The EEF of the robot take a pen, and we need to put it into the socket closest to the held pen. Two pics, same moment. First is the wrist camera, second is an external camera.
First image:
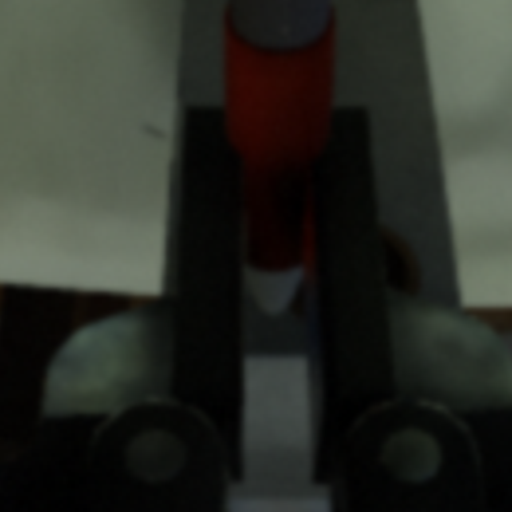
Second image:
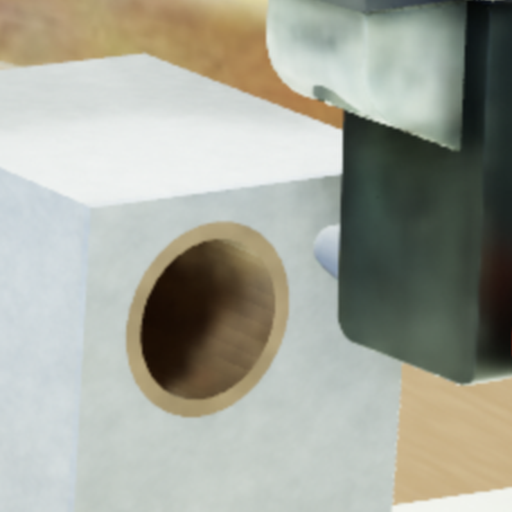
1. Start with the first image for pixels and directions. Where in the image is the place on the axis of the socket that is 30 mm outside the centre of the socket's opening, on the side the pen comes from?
[363, 135]
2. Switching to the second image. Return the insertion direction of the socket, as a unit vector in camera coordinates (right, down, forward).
[-0.58, -0.24, 0.78]
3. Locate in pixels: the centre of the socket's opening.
[208, 319]
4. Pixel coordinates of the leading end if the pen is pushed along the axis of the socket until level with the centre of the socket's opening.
[298, 233]
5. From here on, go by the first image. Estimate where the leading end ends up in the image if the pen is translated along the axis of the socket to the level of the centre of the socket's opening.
[272, 321]
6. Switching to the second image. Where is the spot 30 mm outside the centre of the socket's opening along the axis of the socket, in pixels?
[390, 401]
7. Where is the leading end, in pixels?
[327, 245]
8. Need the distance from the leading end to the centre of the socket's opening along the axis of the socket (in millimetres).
5.0
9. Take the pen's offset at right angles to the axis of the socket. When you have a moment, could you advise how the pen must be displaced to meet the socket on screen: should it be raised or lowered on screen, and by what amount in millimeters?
Lowered, 11.7 mm
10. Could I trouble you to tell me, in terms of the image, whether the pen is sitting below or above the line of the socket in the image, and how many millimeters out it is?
Above, 11.7 mm
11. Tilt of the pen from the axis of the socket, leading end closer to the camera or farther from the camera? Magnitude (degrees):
1° farther
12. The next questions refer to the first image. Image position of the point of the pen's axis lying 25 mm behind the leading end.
[275, 193]
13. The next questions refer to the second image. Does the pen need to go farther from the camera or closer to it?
Closer to the camera, by 6.4 mm.
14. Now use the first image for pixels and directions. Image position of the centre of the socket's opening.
[348, 274]
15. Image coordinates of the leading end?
[272, 301]
